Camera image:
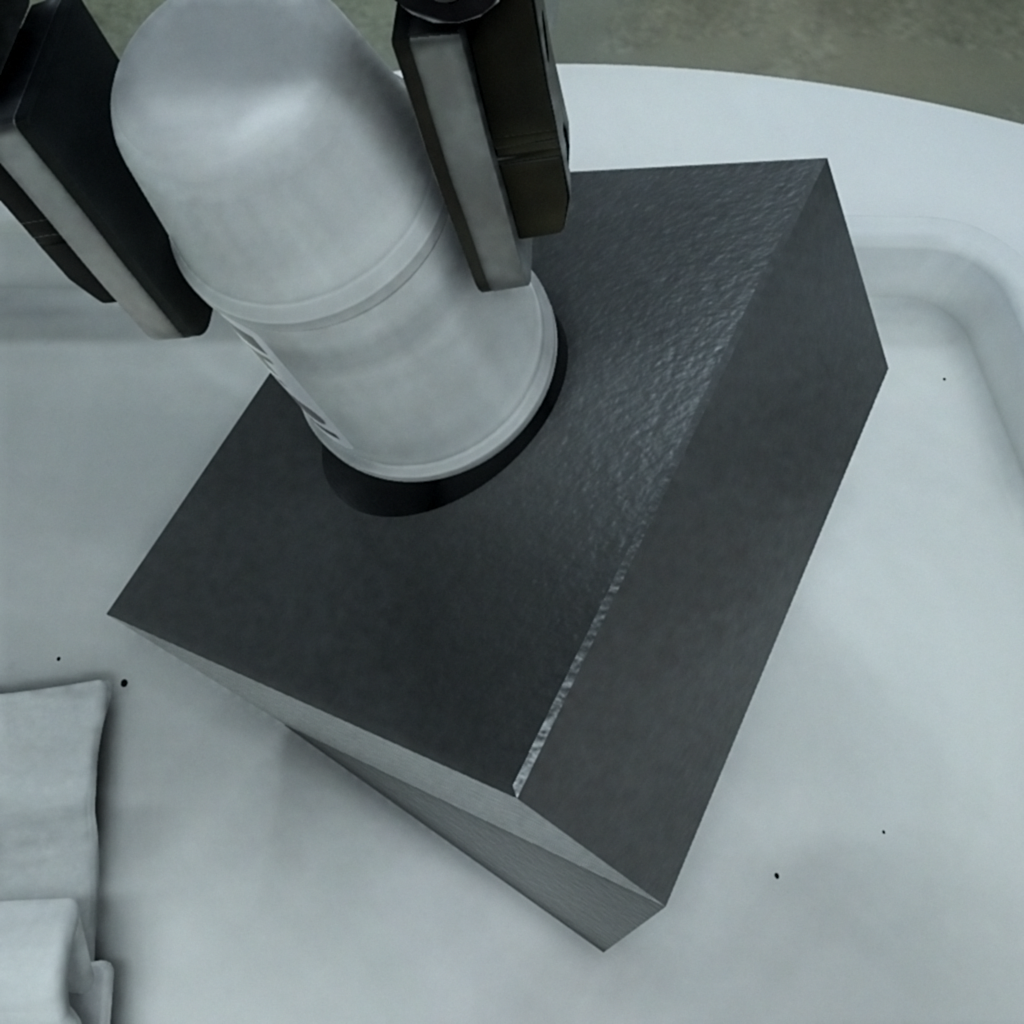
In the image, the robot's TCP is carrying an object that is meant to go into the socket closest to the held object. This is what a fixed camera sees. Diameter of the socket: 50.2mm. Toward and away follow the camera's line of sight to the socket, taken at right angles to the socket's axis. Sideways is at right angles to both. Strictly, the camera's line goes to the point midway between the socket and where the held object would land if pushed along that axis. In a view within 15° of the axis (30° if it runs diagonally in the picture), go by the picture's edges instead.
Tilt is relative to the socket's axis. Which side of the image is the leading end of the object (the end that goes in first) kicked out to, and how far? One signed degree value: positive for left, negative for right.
2°
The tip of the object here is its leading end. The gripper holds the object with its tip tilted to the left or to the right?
The tip is tilted to the left.
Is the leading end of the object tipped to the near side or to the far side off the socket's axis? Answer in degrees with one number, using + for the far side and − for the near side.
+24
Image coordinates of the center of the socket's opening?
[439, 397]
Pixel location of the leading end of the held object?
[425, 355]
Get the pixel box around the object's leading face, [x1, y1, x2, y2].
[301, 237, 557, 483]
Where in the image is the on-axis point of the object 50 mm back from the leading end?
[304, 181]
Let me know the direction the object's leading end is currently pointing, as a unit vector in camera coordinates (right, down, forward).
[0.22, 0.28, 0.93]
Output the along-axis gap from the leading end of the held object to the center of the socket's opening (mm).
9 mm
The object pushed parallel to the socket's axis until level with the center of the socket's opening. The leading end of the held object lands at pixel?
[452, 388]
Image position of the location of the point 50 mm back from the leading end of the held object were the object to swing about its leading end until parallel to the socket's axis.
[233, 115]
